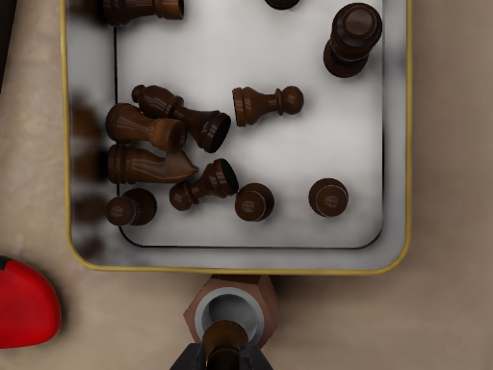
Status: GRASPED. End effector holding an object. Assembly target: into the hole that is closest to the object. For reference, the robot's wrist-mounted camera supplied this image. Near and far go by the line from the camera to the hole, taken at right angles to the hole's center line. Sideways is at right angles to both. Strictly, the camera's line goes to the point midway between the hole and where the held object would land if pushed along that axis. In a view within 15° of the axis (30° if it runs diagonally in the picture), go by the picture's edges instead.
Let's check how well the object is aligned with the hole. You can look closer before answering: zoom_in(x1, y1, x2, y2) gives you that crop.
zoom_in(170, 250, 290, 370)
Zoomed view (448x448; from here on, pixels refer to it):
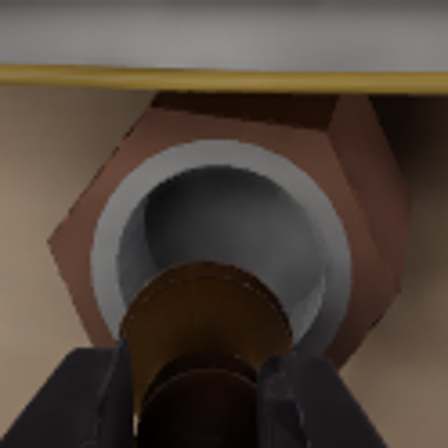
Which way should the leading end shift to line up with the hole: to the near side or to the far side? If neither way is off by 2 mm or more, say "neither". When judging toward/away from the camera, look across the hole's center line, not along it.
near side
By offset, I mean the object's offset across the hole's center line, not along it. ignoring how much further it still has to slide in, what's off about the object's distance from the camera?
it's too far
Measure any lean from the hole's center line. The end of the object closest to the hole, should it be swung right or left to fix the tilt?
It should be swung right.
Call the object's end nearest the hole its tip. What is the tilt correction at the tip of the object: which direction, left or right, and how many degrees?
Right, 9°
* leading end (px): [205, 336]
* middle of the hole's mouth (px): [220, 269]
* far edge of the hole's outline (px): [179, 362]
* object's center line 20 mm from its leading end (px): [207, 426]
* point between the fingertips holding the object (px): [210, 321]
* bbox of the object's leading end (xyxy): [120, 253, 289, 418]
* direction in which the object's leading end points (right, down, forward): [-0.05, -0.04, 1.00]
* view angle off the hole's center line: 20 deg
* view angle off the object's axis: 21 deg
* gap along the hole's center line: 9 mm
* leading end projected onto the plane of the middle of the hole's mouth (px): [219, 302]
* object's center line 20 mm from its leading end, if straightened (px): [167, 424]
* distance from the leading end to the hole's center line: 3 mm
